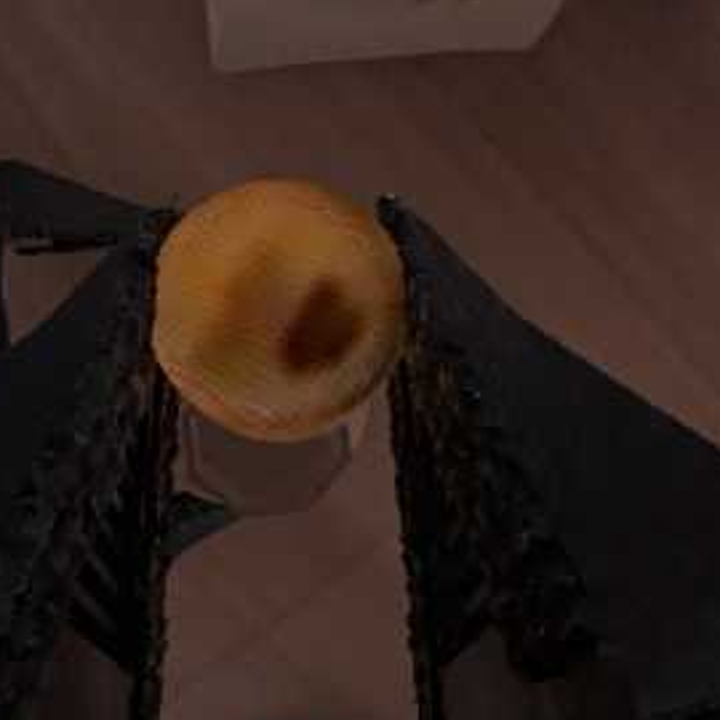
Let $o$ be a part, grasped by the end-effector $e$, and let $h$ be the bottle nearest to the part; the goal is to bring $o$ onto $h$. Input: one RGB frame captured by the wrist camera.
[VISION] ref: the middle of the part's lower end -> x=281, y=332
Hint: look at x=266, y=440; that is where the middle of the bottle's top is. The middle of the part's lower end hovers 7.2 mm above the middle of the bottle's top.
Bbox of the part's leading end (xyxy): [169, 229, 394, 442]
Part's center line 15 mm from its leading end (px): x=278, y=305
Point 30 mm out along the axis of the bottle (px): x=285, y=485
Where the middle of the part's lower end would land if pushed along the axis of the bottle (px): x=277, y=331
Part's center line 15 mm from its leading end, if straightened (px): x=292, y=335
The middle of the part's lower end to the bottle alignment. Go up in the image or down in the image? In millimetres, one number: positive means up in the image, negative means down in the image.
-17
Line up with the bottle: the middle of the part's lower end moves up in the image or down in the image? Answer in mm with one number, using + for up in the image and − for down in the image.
-17
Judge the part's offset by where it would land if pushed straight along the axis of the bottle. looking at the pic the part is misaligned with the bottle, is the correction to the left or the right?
to the left
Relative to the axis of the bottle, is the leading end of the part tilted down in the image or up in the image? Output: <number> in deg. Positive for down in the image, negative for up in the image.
14
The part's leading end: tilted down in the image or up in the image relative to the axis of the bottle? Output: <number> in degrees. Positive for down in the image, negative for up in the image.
14
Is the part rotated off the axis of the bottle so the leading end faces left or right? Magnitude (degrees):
Right, 6 degrees
